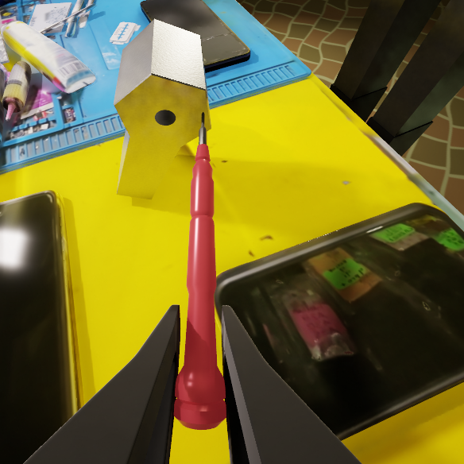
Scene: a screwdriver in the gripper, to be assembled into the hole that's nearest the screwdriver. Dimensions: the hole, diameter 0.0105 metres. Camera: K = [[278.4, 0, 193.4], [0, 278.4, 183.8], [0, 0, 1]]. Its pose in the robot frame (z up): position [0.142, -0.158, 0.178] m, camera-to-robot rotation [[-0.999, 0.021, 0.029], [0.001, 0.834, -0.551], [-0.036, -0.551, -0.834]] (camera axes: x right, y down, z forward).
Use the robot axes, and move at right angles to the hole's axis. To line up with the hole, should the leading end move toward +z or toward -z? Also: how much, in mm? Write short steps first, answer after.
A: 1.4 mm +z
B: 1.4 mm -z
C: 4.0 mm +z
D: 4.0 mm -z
Move to the right ≈ -18.8 mm, along [-1.00, -0.05, -0.04]
Move further from the camera ≈ 4.8 mm, along [0.04, 0.00, -1.00]
z: -18.8 × -0.04 + 4.8 × -1.0 = -4.0 mm
So: D

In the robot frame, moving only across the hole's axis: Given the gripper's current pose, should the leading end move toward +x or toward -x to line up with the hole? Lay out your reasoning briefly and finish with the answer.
Move to the right ≈ -18.8 mm, along [-1.00, -0.05, -0.04]
Move further from the camera ≈ 4.8 mm, along [0.04, 0.00, -1.00]
x: -18.8 × -1.0 + 4.8 × 0.04 = 19.0 mm
So: +x

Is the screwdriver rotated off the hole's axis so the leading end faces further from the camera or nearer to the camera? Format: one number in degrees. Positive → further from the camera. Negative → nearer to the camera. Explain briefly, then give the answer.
If it were straight, the screwdriver would be seen about 42° from end-on
It's seen about 51° from end-on
Its tail end leans 51 - 42 = 9° further from the camera, so its leading end points nearer to the camera
So: -9

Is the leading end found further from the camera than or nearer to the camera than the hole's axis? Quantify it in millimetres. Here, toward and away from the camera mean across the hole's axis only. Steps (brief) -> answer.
Leading end at [203, 111], hole at [165, 118]
Gap along the axis ≈ 1.5 mm
Pushed straight in, it lands at [202, 109]
Its miss has a component of 7.3 px nearer to the camera
Scale that way ≈ 1.54 px/mm
Offset = 7.3 / 1.54 = 4.7 mm
So: 4.7 mm nearer

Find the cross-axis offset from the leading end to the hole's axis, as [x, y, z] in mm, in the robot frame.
[19.0, 0.9, -4.1]

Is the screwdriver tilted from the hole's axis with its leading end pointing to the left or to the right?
Right

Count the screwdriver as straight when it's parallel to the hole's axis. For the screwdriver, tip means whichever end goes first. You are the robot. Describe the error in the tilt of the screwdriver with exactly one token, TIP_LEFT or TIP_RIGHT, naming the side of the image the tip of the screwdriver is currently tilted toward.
TIP_RIGHT

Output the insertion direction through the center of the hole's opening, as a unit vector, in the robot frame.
[0.05, -1.00, 0.00]

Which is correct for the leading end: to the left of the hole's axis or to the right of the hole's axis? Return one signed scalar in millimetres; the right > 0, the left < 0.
18.8

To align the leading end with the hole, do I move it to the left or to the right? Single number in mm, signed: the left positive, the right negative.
18.8
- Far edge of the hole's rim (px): [166, 125]
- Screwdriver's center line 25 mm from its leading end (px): [202, 156]
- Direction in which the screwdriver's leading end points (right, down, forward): [0.02, -0.91, 0.41]
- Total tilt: 10°
